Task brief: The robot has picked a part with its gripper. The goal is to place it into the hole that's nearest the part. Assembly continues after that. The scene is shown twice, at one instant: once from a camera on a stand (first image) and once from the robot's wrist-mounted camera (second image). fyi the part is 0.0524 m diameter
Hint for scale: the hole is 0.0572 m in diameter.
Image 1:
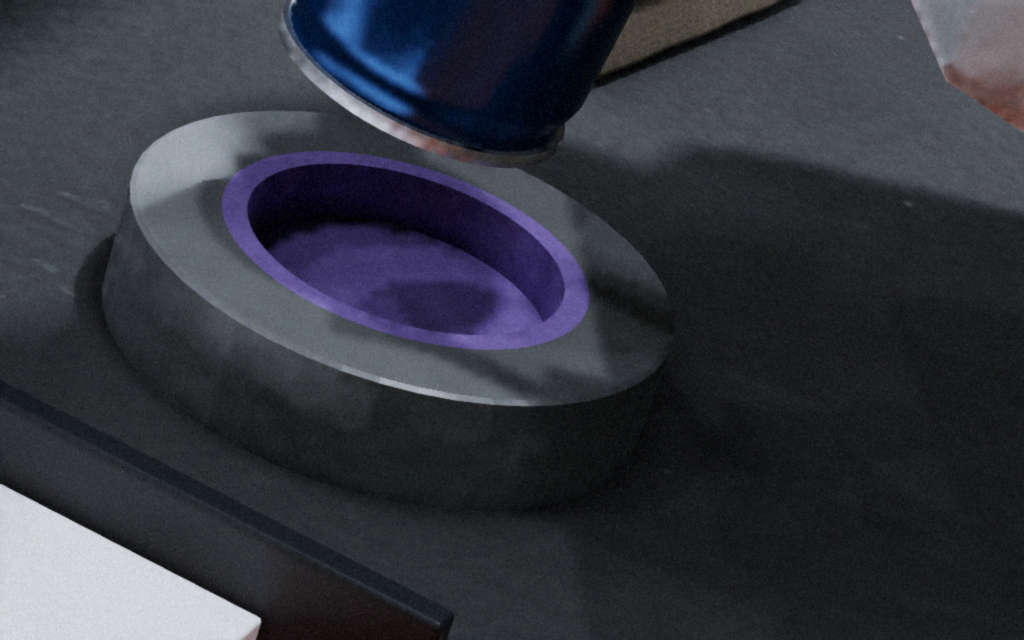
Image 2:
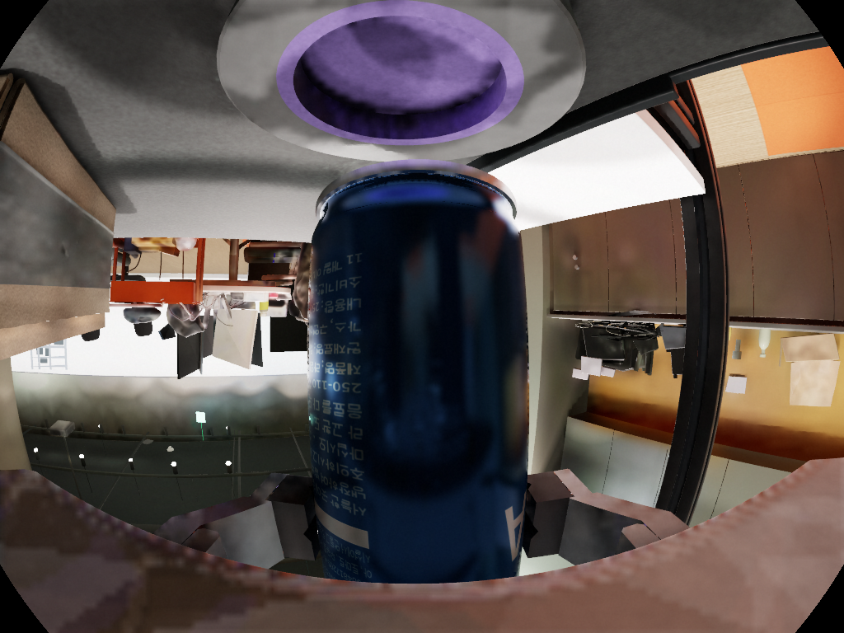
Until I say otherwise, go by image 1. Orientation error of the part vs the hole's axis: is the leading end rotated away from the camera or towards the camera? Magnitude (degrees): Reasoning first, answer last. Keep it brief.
If it were straight, the part would be seen about 67° from end-on
It's seen about 67° from end-on
Its rear end leans 67 - 67 = 0°
Final answer: 0°
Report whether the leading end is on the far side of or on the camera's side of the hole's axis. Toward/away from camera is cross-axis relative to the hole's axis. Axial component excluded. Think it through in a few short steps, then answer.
Image 1: leading end at (419, 79), hole at (407, 246)
Image 2: leading end at (416, 212), hole at (399, 91)
Let g be the gap along the axis, d the offset away from image 1's camera, and s the offset to the right in image 1
s ≈ -6.6 mm
In image 1 it looks 27.0 mm out along the axis: 0.9 g + 0.44 d = 27.0
In image 2 it looks 5.8 mm across the axis (right is positive): -0.99 d + 0.11 s = 5.8
Solving: g = 33.2 mm, d = -6.6 mm
Final answer: Camera's side
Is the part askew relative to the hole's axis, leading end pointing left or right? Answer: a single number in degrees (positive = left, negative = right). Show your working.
Leading end at (419, 79)
10 mm back along its center line: (443, 29)
If it were straight, that would be at (435, 26)
The difference has a component of 8.6 px right
At about 6.06 px/mm, that's 8.6 / 6.06 = 1.4 mm
Its rear end leans asin(1.4 / 10) = 8° that way, so its leading end points left
Final answer: 8
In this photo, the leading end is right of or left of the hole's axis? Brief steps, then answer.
Leading end at (419, 79), hole at (407, 246)
Gap along the axis ≈ 33.4 mm
Pushed straight in, it lands at (365, 250)
Its miss has a component of 38.3 px left
Scale that way ≈ 5.8 px/mm
Offset = 38.3 / 5.8 = 6.6 mm
Final answer: Left
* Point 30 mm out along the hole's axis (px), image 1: (455, 94)
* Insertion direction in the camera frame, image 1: [-0.29, 0.84, 0.45]
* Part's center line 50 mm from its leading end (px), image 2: (418, 409)
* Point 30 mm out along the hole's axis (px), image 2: (394, 189)
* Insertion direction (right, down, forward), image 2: [0.02, -1.00, -0.02]
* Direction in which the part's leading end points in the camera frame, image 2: [-0.01, -0.99, 0.12]
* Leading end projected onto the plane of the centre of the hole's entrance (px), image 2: (418, 106)
